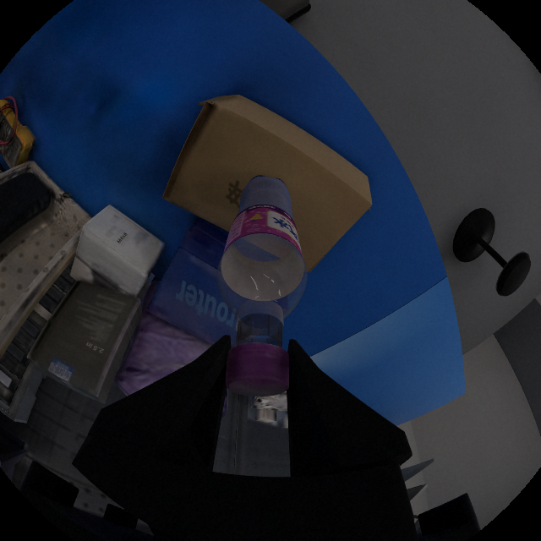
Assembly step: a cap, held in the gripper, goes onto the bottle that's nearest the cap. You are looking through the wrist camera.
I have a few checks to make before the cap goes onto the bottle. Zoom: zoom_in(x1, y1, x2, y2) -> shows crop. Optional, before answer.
zoom_in(220, 310, 330, 420)
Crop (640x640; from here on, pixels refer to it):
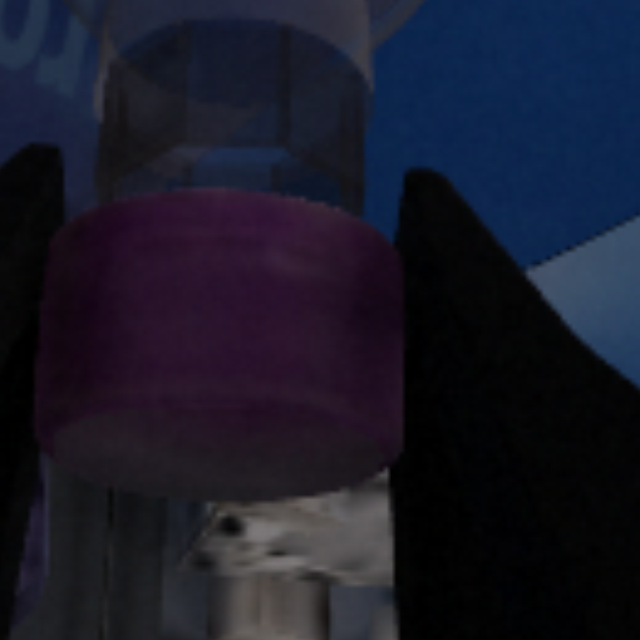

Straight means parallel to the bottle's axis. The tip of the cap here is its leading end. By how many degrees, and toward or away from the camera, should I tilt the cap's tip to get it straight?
6 degrees, away from the camera.

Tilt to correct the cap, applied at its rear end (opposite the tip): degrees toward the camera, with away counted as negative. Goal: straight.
6°
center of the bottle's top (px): (229, 215)
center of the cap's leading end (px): (224, 270)
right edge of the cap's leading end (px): (402, 275)
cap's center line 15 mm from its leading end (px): (218, 436)
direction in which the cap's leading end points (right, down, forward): [0.01, -0.68, 0.73]
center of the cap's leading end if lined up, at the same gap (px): (227, 272)
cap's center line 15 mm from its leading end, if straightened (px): (219, 429)
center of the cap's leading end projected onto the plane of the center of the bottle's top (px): (226, 213)
